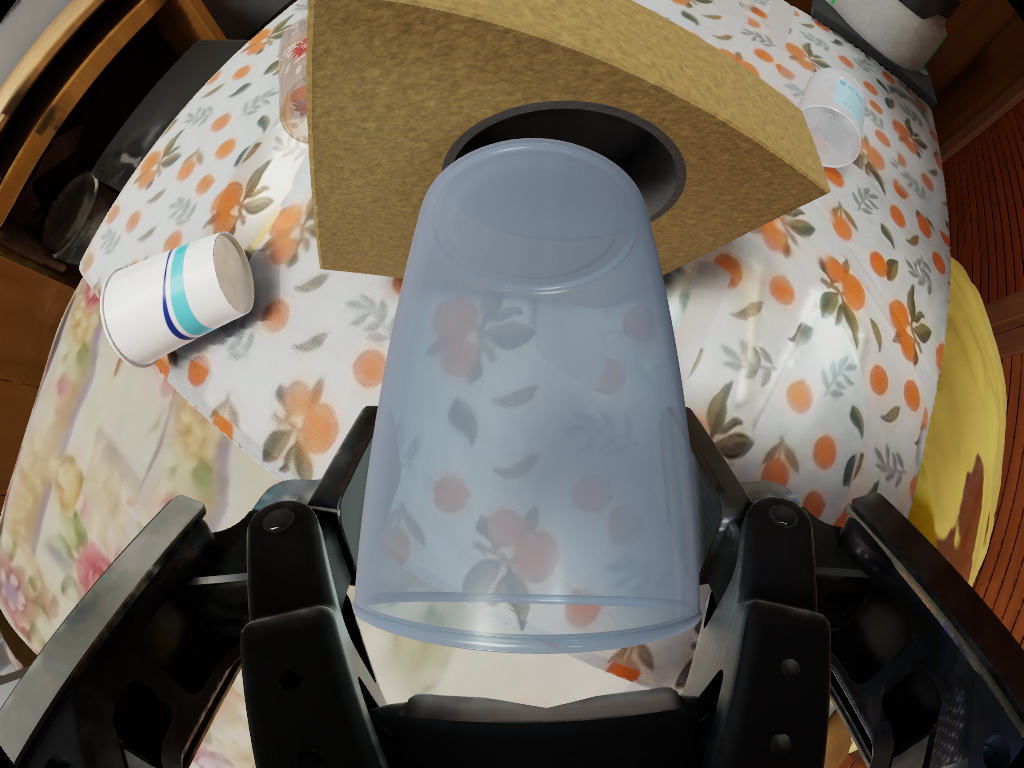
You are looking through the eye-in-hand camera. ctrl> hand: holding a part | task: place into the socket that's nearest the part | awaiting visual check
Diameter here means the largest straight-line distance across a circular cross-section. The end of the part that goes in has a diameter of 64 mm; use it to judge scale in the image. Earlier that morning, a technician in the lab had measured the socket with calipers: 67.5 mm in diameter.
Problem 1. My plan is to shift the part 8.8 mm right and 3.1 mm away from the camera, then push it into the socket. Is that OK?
No. Swing the part's tail end 15 deg away from the camera, pivoting on its leading end. Then make that move, and slide it straight in.
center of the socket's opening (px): (564, 186)
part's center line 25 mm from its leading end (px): (533, 298)
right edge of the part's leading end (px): (643, 227)
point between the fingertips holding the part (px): (527, 428)
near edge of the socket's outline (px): (567, 108)
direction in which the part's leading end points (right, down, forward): [0.03, -0.92, 0.39]
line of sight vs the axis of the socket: 55 deg
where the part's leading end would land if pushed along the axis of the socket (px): (534, 180)
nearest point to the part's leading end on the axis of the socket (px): (565, 231)
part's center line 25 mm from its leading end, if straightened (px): (532, 309)
